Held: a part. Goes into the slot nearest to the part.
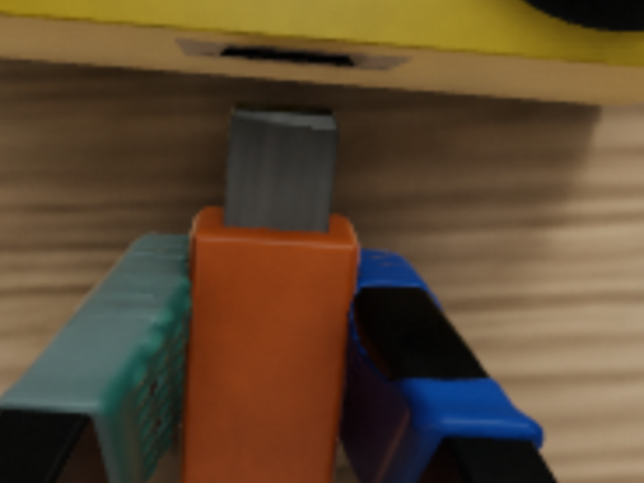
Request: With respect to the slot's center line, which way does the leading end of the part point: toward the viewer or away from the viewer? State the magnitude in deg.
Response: toward, 14.4 degrees

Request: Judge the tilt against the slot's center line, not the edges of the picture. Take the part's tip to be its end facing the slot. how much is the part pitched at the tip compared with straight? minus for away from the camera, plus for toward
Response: +14.4°

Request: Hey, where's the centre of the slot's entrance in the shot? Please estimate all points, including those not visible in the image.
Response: [290, 56]

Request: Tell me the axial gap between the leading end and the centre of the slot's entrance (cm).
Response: 0.54 cm

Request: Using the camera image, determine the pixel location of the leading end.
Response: [284, 107]

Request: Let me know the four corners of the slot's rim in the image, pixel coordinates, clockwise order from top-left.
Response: [222, 46], [362, 58], [351, 65], [223, 55]

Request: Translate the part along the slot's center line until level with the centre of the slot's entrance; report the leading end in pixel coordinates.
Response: [287, 60]

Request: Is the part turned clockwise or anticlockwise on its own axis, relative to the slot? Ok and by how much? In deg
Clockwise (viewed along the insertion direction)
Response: anticlockwise, 1.4 degrees

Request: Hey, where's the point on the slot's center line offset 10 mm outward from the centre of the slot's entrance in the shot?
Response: [283, 147]

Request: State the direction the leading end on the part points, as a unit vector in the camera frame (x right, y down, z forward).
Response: [0.07, -0.96, -0.25]

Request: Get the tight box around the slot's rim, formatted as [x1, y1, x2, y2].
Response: [222, 46, 362, 65]

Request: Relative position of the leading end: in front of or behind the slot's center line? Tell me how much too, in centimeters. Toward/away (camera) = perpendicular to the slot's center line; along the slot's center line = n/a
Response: Hard to tell from this view: probably between 0.40 cm in front and 1.00 cm behind. I'd look again from closer, or from another side.
